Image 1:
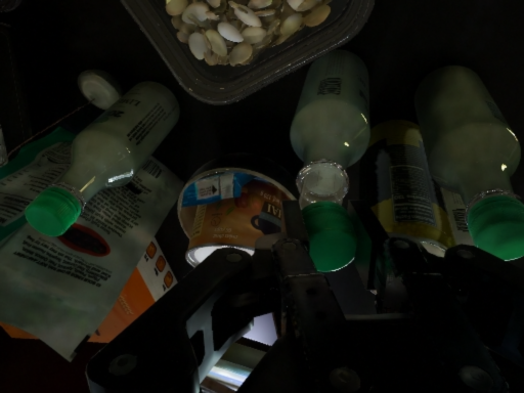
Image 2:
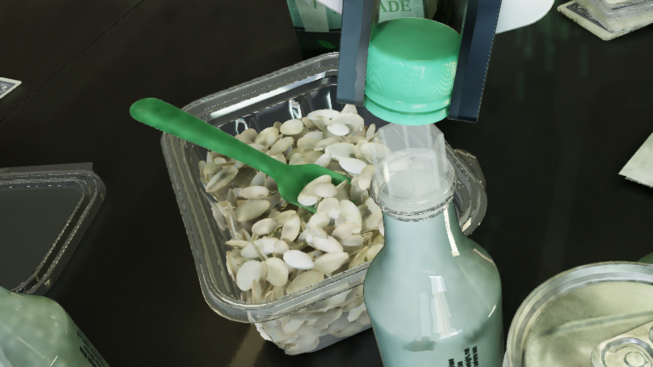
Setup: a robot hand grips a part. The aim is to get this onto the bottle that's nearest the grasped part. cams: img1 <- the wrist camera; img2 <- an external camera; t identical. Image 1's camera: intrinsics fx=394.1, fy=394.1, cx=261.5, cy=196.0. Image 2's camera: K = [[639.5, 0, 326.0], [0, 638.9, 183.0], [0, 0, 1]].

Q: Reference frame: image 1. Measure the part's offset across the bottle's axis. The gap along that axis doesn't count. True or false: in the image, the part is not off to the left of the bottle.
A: True

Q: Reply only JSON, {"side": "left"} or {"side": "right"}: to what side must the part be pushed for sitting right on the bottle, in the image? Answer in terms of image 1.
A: {"side": "left"}

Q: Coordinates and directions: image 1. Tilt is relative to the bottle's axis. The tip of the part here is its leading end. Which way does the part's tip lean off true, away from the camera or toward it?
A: Away

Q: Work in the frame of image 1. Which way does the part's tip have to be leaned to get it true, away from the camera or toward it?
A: Toward

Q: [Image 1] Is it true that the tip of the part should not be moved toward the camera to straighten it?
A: No

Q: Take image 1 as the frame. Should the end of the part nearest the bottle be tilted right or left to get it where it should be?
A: right
